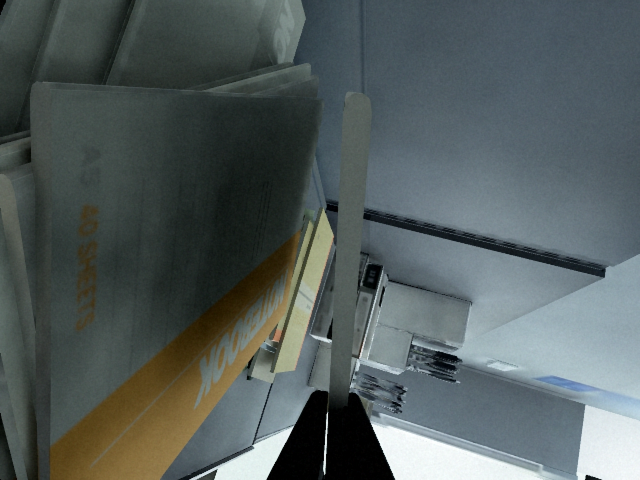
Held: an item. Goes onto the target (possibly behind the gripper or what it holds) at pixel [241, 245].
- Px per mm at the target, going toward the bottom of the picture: 2.5
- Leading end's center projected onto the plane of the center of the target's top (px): (246, 246)
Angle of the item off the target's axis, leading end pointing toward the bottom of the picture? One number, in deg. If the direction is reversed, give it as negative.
11.9
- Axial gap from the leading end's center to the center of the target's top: 39.4 mm
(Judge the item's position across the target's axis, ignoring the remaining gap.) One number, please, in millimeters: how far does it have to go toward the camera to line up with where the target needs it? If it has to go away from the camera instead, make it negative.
+5.7 mm
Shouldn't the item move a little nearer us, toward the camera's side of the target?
Yes
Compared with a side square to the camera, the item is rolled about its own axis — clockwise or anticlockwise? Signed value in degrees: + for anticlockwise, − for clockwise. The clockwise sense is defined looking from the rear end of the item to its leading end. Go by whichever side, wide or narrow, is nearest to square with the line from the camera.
21.5
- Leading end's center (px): (336, 270)
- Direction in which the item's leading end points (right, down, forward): [-1.00, -0.05, 0.04]
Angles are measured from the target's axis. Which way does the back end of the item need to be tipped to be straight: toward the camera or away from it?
The back end needs to be tipped toward the camera.
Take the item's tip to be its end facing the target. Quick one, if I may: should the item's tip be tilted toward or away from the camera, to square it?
Away
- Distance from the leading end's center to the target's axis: 5.7 mm
